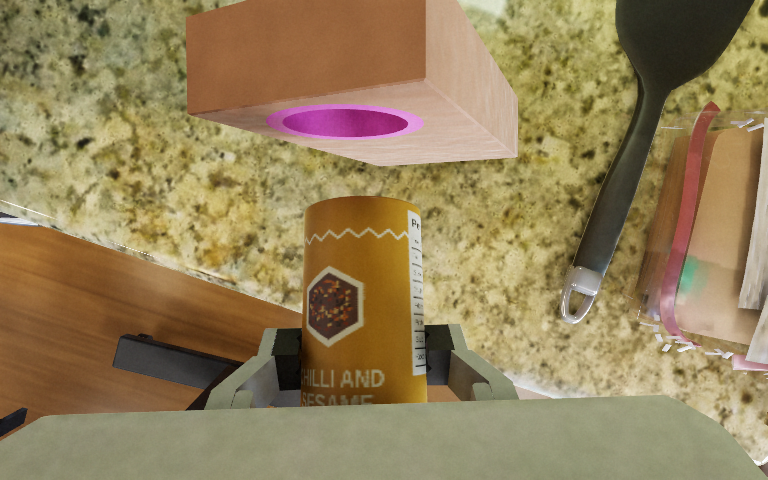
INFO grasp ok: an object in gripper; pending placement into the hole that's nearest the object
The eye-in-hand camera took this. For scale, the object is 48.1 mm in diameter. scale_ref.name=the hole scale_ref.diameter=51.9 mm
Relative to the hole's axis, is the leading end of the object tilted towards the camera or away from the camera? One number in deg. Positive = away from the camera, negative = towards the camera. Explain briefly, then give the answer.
If it were straight, the object would be seen about 88° from end-on
It's seen about 74° from end-on
Its tail end leans 88 - 74 = 14° towards the camera, so its leading end points away from the camera
=> 14
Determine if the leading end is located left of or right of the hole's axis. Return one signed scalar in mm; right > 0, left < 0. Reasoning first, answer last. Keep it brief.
Leading end at (362, 213), hole at (346, 125)
Gap along the axis ≈ 36.9 mm
Pushed straight in, it lands at (362, 124)
Its miss has a component of 16.2 px right
Scale that way ≈ 2.4 px/mm
Offset = 16.2 / 2.4 = 6.8 mm
=> 6.8
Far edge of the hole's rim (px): (347, 137)
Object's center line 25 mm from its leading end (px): (363, 272)
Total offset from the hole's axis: 6.8 mm
